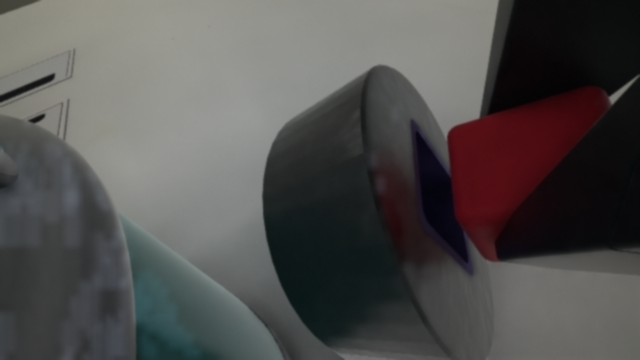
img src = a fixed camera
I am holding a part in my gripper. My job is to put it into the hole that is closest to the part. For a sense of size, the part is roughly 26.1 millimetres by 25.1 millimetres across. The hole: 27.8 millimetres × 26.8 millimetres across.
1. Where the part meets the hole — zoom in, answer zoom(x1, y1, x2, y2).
zoom(350, 80, 610, 340)
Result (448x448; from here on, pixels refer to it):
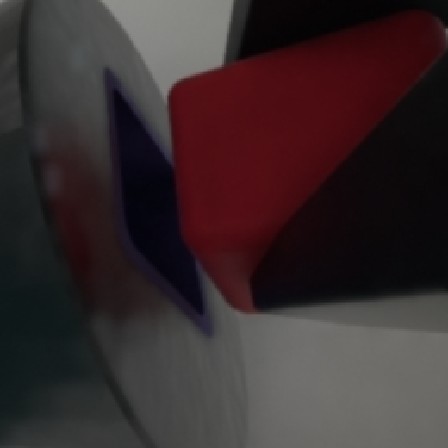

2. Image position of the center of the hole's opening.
(159, 200)

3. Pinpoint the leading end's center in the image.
(195, 201)

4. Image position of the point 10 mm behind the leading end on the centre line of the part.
(282, 187)

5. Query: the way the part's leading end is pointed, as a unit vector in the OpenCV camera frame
[-0.78, 0.21, 0.59]

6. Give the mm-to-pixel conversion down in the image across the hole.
6.8

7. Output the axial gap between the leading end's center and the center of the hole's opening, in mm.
5.0 mm

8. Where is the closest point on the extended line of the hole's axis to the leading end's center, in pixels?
(194, 191)

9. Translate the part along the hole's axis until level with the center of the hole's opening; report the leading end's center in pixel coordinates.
(159, 209)

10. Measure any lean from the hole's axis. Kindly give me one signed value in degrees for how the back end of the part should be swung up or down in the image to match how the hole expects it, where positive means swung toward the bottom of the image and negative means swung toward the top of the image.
-5°

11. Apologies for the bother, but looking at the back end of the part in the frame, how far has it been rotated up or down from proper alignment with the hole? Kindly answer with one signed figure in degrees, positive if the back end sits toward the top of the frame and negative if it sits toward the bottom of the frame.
-5°

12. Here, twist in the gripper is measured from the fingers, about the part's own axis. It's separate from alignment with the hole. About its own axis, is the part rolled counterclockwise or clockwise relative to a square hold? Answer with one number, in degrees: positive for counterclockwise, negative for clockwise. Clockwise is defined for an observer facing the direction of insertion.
1

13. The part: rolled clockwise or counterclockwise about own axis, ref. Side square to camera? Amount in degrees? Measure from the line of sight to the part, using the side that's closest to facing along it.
Clockwise, 29°

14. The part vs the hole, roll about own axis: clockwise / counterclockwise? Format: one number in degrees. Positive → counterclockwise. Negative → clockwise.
3

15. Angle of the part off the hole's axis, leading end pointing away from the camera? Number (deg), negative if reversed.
-1

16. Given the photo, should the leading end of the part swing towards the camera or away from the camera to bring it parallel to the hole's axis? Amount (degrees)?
Away, 1°

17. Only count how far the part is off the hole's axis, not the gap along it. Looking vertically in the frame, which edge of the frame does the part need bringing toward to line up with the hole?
The top edge
